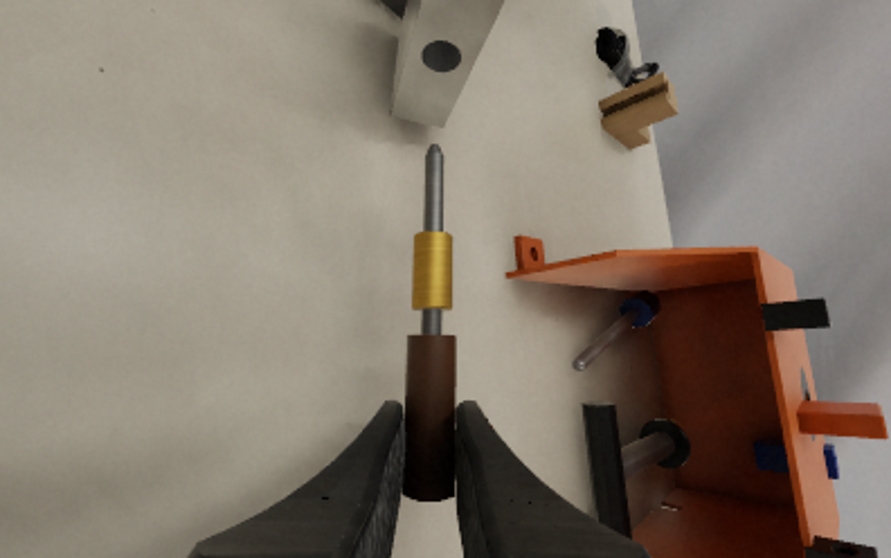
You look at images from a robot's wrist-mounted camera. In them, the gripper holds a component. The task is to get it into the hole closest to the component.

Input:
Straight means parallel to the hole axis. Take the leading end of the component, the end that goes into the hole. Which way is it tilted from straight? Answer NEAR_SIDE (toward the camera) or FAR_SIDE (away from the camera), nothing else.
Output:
NEAR_SIDE
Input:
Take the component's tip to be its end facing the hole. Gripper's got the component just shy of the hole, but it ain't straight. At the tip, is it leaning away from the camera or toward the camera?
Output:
Toward
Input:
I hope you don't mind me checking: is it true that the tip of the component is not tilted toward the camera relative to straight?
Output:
No
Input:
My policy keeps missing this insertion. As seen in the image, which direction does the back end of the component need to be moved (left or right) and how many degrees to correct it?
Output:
Left, 3 degrees
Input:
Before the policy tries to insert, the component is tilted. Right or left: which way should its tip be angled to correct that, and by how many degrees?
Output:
Right, 3 degrees
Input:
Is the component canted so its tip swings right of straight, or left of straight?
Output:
Left
